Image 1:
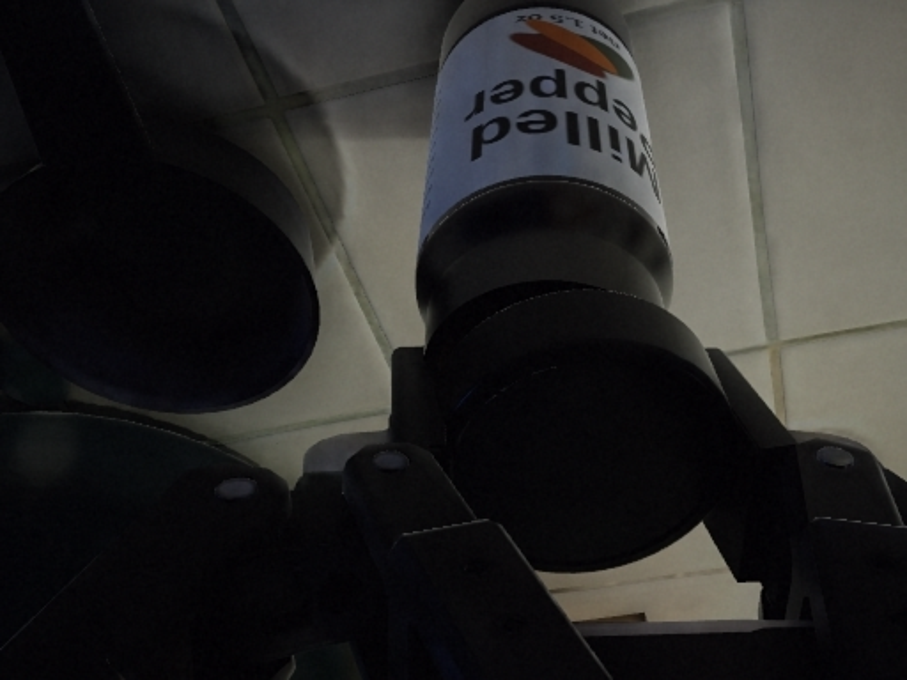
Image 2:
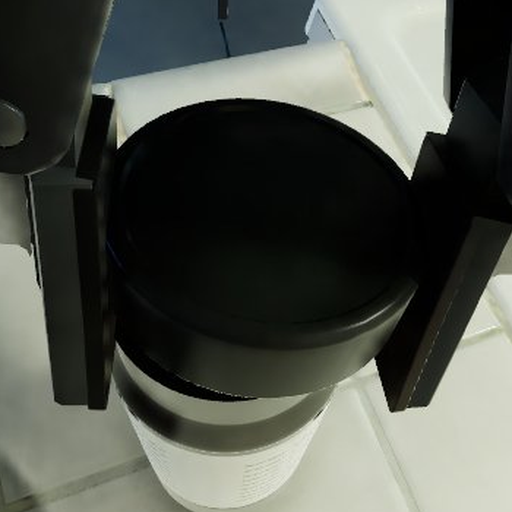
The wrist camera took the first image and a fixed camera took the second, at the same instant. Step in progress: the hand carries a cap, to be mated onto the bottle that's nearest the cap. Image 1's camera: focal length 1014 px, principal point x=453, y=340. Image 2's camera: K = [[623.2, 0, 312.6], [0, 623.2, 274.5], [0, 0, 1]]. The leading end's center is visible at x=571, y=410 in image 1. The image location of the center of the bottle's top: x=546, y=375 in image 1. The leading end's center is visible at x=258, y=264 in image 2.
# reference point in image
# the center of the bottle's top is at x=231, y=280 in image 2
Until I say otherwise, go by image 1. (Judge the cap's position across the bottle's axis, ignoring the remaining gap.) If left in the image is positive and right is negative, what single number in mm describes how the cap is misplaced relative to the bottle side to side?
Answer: -3.8 mm
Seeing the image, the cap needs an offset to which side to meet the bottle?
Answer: The left
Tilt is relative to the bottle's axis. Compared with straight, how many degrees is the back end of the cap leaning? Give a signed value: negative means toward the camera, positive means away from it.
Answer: -8°
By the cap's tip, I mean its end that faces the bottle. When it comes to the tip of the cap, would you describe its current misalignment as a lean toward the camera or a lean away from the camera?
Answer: Away
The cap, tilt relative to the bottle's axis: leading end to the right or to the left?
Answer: Left
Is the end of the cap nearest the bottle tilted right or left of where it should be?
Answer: left
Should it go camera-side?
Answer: Yes.
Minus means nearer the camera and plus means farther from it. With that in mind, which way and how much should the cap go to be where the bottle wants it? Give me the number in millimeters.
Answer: -1.2 mm
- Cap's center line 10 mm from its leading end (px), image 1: x=581, y=452
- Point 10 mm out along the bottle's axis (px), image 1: x=547, y=422
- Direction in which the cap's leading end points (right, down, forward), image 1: [-0.05, -0.57, 0.82]
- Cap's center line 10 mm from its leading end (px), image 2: x=268, y=219
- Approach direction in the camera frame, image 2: [-0.13, 0.48, 0.87]
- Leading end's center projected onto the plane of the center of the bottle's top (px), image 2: x=256, y=284
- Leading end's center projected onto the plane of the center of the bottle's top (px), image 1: x=570, y=379
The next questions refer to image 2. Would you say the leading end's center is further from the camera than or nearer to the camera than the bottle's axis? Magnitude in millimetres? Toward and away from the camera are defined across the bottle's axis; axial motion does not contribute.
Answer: 0.4 mm nearer
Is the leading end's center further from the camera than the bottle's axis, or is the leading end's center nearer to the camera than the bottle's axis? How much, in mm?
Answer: 0.4 mm nearer
